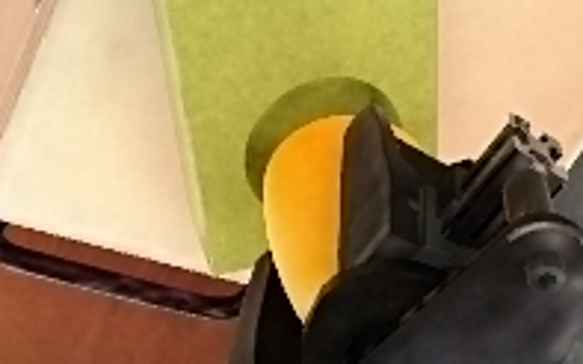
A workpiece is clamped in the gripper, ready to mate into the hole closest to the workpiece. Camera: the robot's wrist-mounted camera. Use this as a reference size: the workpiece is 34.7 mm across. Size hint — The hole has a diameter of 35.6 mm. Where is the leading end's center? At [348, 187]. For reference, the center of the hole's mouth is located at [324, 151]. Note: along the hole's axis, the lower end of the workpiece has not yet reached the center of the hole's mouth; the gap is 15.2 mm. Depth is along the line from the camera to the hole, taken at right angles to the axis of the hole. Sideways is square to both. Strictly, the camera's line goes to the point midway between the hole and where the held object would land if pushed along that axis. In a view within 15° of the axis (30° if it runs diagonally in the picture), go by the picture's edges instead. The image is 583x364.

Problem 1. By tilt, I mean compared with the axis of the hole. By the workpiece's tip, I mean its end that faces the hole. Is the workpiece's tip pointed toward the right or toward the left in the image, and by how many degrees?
Toward the right, 17°
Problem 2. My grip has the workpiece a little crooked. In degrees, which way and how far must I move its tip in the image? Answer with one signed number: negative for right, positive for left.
17°
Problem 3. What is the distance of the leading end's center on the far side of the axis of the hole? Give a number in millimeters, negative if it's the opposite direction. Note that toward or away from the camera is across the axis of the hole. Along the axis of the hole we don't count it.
0.0
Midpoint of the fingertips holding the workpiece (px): [356, 217]
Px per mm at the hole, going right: 4.7
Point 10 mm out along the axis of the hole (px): [338, 175]
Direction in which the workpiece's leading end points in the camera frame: [0.08, -0.62, 0.78]
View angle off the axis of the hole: 36 degrees
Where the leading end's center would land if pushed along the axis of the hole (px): [326, 150]
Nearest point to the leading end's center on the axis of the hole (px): [346, 189]
